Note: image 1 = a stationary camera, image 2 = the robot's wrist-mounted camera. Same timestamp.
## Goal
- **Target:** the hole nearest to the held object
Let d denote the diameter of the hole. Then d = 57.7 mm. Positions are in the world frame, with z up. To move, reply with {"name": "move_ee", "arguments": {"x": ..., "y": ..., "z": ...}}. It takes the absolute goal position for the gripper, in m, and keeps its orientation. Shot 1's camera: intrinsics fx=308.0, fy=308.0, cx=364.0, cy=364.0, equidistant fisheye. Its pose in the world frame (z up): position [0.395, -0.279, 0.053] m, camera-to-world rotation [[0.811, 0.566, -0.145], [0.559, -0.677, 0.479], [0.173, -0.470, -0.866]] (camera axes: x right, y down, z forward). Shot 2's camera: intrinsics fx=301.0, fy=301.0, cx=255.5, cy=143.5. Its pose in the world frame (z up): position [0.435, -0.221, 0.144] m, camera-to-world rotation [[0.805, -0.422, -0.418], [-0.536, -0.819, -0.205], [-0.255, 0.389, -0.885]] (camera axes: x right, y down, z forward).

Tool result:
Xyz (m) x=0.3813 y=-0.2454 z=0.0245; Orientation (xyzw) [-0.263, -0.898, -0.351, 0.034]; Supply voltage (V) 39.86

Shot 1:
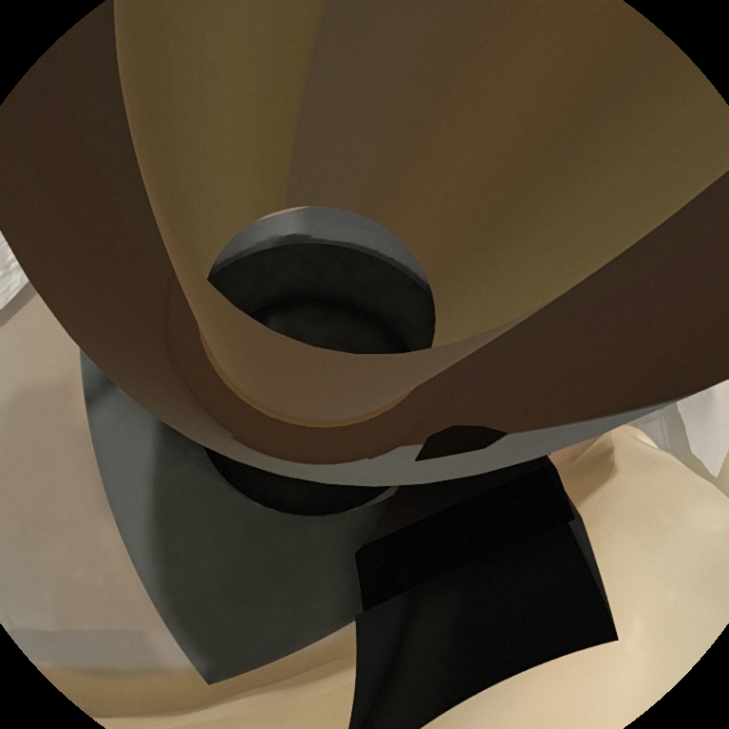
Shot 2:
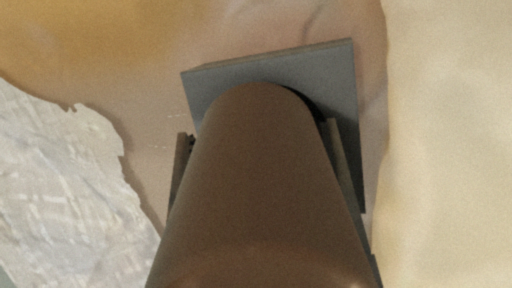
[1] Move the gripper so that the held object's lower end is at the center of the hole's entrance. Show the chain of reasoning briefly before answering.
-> Now at x=0.3813 y=-0.2454 z=0.0245
Move by x=0.0028 y=-0.0057 z=-0.0067
x: 0.3813 + 0.0028 = 0.3841
y: -0.2454 - 0.0057 = -0.2511
z: 0.0245 - 0.0067 = 0.0178
Final answer: {"name": "move_ee", "arguments": {"x": 0.3841, "y": -0.2511, "z": 0.0178}}

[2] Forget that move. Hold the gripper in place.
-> {"name": "move_ee", "arguments": {"x": 0.3813, "y": -0.2454, "z": 0.0245}}
